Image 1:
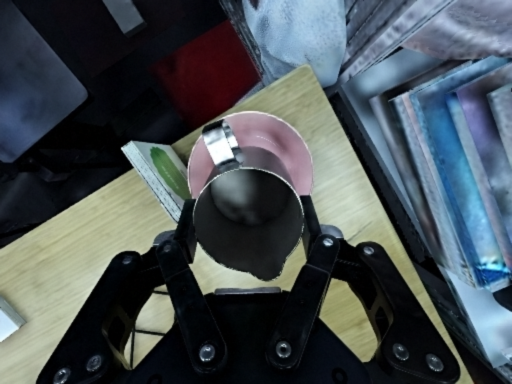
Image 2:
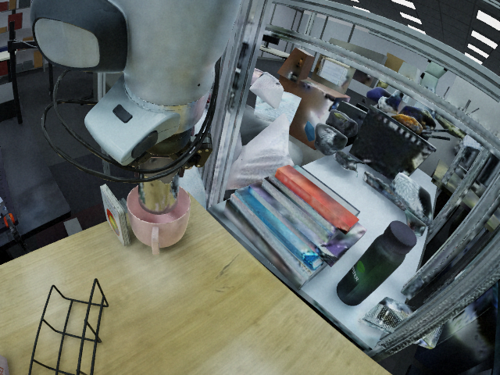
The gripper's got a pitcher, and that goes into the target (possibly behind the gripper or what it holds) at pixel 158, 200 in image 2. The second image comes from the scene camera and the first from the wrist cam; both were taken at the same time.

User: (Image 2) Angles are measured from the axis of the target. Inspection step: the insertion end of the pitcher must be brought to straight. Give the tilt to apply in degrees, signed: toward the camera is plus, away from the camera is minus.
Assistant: 8°
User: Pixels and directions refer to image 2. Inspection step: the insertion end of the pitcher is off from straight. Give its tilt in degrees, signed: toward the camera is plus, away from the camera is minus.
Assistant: -8°
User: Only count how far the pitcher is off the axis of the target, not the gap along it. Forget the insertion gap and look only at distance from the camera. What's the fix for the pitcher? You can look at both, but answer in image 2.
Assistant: Move it away from the camera.
